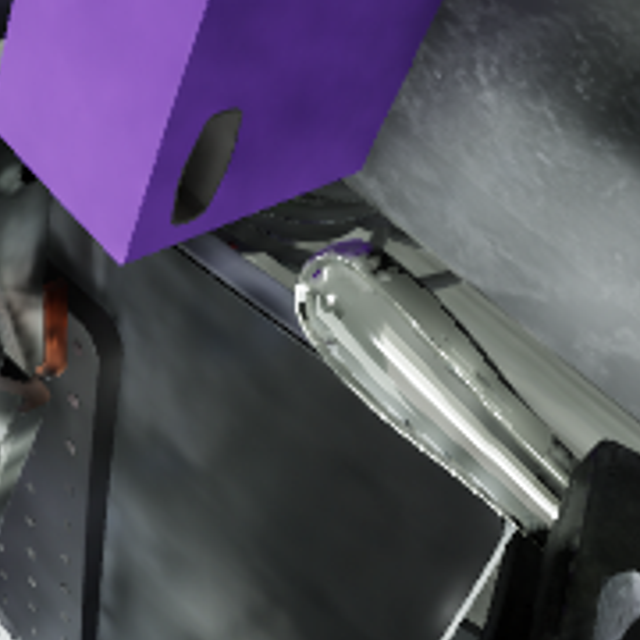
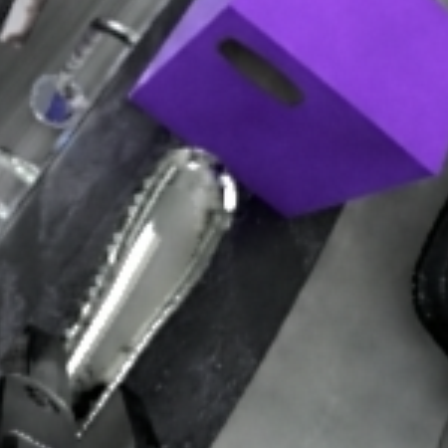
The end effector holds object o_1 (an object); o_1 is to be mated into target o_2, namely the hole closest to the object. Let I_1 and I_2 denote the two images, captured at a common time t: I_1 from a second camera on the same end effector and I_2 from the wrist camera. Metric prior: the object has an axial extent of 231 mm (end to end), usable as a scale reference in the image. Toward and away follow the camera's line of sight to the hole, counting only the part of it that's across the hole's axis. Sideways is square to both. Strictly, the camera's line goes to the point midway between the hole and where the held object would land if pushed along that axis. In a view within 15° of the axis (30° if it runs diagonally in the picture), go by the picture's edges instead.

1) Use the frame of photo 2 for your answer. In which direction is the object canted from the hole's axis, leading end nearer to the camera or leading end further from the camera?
further

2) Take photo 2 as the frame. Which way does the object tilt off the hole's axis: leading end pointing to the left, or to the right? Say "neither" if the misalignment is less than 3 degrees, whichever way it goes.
neither

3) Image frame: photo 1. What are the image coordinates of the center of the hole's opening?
(205, 168)

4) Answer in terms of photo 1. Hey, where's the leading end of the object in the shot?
(313, 264)

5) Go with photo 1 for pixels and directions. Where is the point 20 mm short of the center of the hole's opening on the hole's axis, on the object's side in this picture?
(290, 243)

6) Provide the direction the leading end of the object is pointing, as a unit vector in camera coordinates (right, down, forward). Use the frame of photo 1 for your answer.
[-0.67, -0.61, 0.43]

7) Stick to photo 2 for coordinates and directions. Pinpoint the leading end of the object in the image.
(210, 160)

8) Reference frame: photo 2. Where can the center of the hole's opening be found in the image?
(260, 72)

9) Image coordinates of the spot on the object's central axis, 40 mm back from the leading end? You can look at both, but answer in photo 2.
(114, 320)

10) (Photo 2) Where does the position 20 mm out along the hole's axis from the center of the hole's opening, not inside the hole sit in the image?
(220, 140)

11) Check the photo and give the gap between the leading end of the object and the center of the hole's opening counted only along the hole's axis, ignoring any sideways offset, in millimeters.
25.3 mm

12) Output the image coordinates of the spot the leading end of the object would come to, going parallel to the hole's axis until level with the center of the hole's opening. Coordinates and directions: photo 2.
(262, 72)

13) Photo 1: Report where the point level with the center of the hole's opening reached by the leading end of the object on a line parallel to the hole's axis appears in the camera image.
(204, 168)
